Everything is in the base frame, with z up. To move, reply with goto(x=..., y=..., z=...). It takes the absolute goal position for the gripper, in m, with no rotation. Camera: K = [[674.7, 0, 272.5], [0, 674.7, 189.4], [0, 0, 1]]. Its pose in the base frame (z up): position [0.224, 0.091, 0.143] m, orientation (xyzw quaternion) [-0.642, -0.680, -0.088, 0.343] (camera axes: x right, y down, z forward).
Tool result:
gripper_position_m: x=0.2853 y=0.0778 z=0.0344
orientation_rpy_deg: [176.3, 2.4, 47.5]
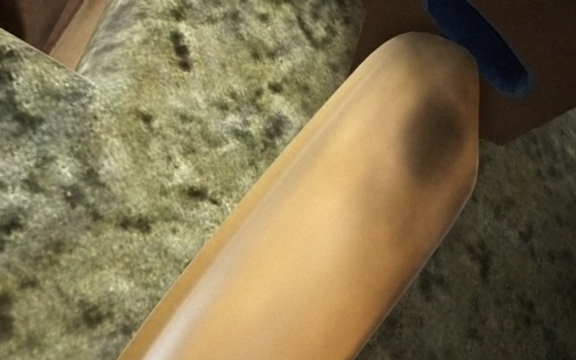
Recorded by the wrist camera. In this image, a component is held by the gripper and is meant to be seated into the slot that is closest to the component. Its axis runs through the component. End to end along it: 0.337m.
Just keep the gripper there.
goto(x=0.2853, y=0.0778, z=0.0344)
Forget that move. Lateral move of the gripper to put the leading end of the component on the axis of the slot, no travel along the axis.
goto(x=0.2861, y=0.0787, z=0.0369)
